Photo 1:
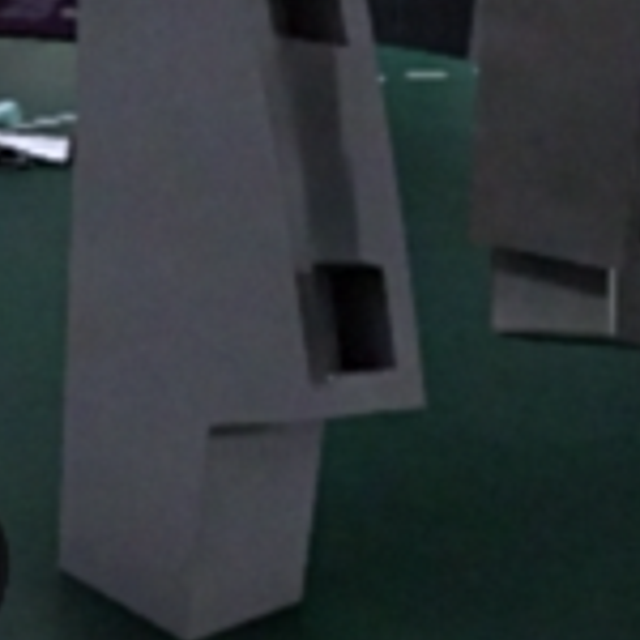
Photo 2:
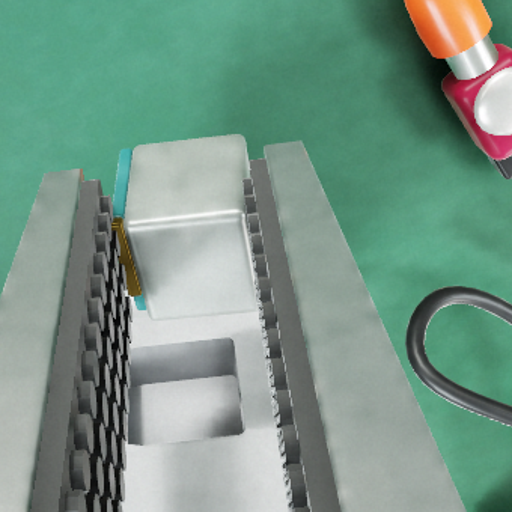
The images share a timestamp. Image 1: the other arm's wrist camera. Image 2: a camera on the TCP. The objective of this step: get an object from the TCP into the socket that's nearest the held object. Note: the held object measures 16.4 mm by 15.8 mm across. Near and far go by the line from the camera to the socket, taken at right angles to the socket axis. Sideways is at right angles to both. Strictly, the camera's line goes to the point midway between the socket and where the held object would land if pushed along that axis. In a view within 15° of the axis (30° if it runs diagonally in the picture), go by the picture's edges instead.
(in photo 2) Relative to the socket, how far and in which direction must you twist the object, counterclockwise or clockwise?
Twist it 5° counterclockwise.

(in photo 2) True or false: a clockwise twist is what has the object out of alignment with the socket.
True

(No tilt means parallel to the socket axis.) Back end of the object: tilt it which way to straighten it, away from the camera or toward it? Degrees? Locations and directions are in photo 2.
Toward the camera, 3°

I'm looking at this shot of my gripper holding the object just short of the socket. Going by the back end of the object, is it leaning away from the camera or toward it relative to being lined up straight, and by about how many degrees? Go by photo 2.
Away from the camera, 3°

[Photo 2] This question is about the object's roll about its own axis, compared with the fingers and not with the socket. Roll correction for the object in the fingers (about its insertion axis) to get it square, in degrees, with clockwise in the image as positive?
-5°

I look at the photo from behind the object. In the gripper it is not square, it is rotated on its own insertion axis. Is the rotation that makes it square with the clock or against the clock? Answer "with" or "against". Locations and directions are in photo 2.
against

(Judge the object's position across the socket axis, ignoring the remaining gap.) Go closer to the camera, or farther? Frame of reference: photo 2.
Farther.

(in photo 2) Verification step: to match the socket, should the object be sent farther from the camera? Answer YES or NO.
YES

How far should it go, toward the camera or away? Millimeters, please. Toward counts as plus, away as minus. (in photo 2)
-3.9 mm

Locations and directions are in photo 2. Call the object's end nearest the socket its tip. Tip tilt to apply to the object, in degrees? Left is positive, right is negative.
+5°

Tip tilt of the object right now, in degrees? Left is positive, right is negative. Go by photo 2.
-5°

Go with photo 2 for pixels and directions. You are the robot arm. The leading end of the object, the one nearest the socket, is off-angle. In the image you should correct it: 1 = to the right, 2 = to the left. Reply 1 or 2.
2

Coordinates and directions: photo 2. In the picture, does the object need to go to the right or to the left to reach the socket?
It needs to go to the left.

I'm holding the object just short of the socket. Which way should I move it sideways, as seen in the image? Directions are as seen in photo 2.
Left.

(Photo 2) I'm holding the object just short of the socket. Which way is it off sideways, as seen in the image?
Right.
